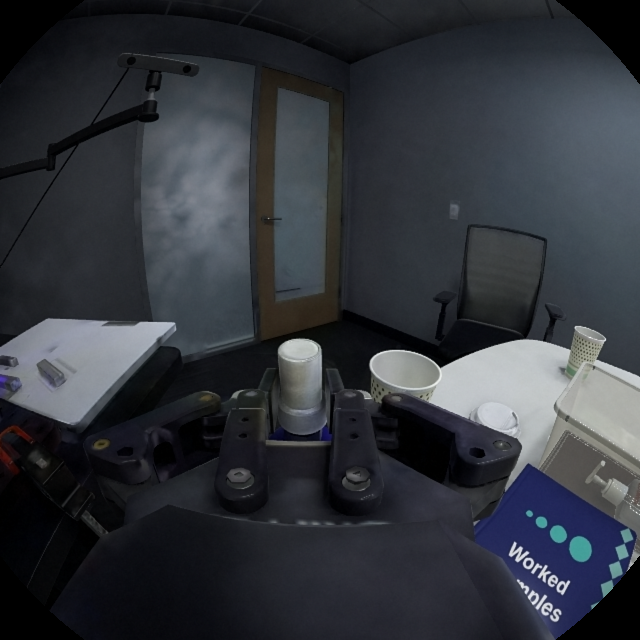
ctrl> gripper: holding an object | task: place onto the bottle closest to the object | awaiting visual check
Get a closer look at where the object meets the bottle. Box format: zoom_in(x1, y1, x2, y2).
zoom_in(230, 310, 390, 470)
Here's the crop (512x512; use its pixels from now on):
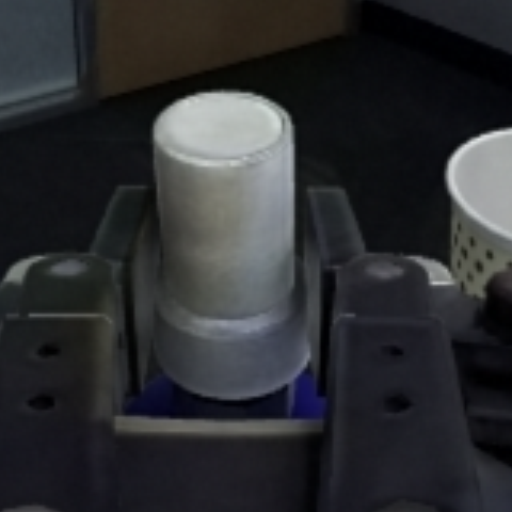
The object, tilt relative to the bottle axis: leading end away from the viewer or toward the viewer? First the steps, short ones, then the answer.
Leading end at (233, 341)
30 mm back along its center line: (227, 212)
If it were straight, that would be at (231, 203)
The difference has a component of 8.5 px toward the viewer
At about 3.22 px/mm, that's 8.5 / 3.22 = 2.6 mm
Its top leans asin(2.6 / 30) = 5° that way, so its leading end points away from the viewer
Answer: away
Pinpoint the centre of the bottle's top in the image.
(234, 365)
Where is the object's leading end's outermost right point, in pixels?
(312, 339)
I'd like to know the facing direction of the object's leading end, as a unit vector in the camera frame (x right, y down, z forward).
[0.00, 0.90, 0.43]
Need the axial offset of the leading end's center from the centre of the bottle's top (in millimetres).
5.6 mm
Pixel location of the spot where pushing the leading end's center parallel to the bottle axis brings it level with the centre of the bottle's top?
(233, 364)
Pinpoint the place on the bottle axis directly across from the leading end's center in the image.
(233, 342)
